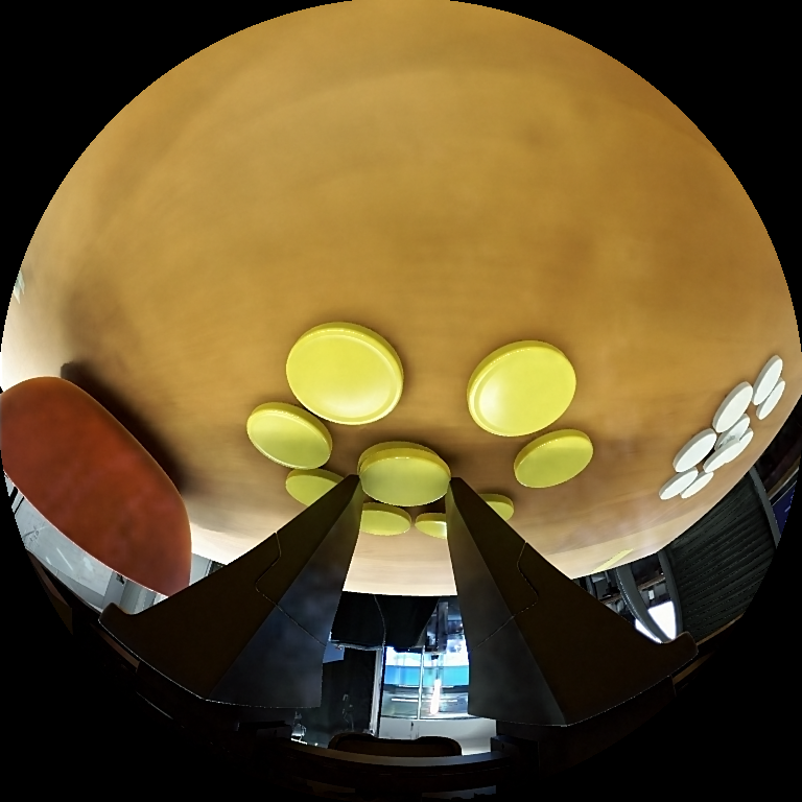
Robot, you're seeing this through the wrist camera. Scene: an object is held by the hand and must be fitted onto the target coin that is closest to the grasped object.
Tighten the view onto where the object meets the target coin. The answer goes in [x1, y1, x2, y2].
[290, 360, 490, 560]
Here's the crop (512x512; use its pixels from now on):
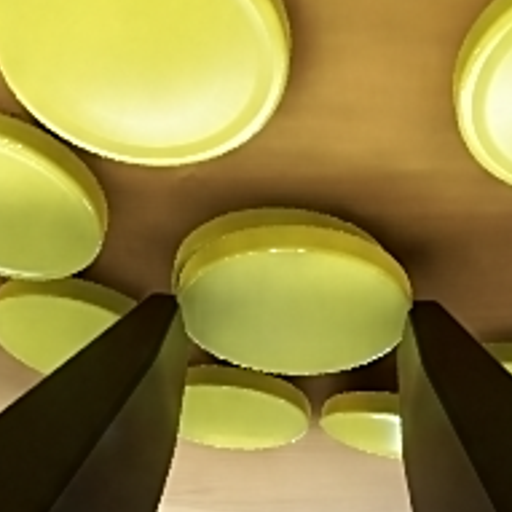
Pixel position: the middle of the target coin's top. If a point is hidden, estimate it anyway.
(281, 300)
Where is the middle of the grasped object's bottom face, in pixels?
(294, 296)
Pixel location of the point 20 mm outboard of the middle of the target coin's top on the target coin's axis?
(270, 446)
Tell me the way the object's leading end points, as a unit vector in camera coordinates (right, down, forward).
[0.05, -0.65, 0.76]
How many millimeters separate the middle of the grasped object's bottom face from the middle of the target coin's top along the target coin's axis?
1 mm
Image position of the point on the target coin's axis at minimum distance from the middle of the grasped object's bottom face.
(281, 307)
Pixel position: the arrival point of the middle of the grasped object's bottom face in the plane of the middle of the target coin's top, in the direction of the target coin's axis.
(295, 288)
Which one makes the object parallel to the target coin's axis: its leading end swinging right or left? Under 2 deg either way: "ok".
ok
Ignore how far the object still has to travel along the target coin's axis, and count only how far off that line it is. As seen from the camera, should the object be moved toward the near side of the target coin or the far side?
far
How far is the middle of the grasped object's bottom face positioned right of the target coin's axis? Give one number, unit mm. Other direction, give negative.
2
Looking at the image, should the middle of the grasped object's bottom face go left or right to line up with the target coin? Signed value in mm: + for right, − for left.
-2
